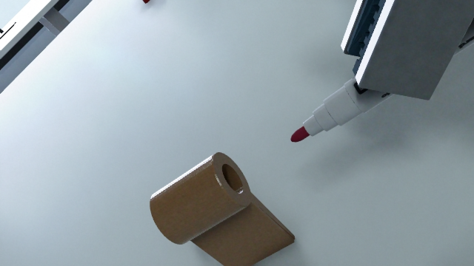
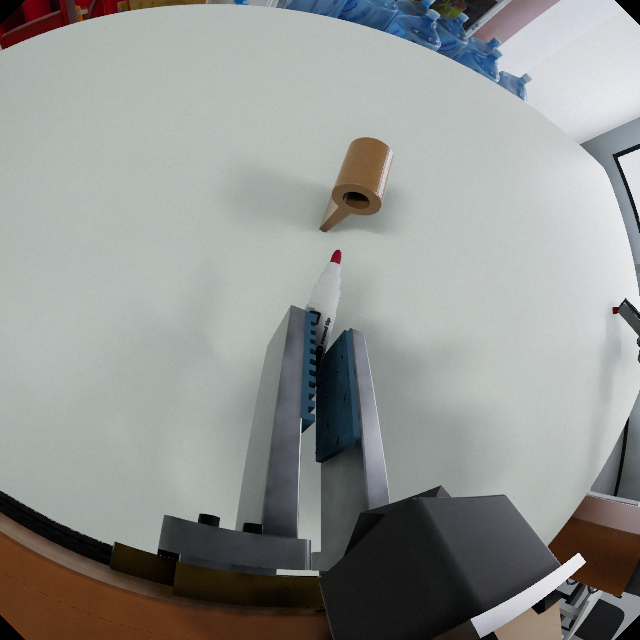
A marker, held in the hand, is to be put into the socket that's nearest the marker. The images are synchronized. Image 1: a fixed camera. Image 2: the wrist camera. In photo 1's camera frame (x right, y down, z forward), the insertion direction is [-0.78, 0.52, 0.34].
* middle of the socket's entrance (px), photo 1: x=232, y=178
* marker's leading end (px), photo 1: x=291, y=140
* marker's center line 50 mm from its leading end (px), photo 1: x=414, y=58
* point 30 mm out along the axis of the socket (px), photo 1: x=297, y=137
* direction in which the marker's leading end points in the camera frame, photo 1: [-0.76, 0.54, 0.35]
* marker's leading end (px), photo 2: x=338, y=250
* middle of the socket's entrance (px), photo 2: x=356, y=200
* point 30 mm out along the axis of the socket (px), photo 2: x=338, y=256
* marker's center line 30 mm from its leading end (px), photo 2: x=318, y=317
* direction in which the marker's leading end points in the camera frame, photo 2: [0.28, -0.93, 0.23]
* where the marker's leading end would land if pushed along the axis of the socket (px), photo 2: x=355, y=198
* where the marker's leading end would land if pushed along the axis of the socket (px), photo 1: x=230, y=178
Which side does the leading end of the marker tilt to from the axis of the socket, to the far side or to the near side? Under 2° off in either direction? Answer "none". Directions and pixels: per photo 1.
none
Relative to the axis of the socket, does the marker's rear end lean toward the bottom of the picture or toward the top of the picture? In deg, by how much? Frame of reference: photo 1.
up, 1°
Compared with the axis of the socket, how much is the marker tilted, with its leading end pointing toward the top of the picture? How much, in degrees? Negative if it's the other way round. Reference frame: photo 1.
-1
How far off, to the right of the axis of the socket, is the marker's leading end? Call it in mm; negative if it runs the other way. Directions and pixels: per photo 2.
-0.8
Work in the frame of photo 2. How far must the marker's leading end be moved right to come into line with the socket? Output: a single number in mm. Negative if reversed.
0.8
